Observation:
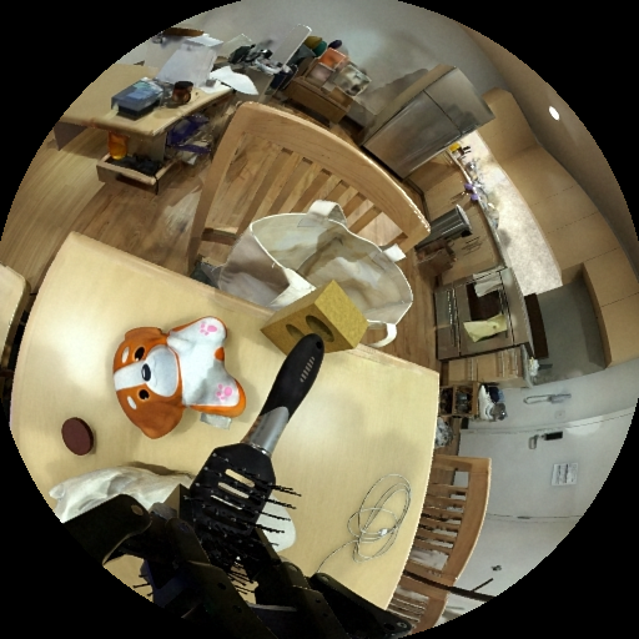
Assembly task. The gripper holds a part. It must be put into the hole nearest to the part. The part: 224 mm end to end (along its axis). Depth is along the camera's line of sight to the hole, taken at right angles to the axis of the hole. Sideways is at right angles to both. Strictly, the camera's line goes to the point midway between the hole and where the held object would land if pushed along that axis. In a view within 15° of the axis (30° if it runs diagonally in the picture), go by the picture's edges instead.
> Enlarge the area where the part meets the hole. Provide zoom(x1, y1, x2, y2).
zoom(230, 290, 390, 450)
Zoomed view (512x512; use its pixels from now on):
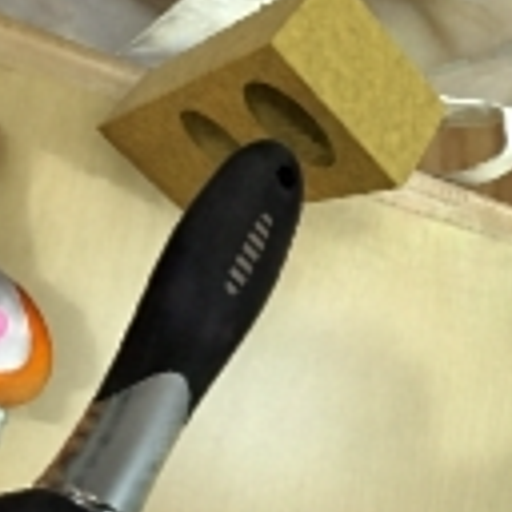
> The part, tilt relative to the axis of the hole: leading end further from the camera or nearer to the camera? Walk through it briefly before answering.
If it were straight, the part would be seen about 60° from end-on
It's seen about 48° from end-on
Its tail end leans 60 - 48 = 12° nearer to the camera, so its leading end points further from the camera
=> Further
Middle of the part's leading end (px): (285, 149)
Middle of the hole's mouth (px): (288, 126)
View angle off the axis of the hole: 59°
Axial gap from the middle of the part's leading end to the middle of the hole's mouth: 5.4 mm
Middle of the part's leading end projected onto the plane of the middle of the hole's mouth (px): (295, 135)
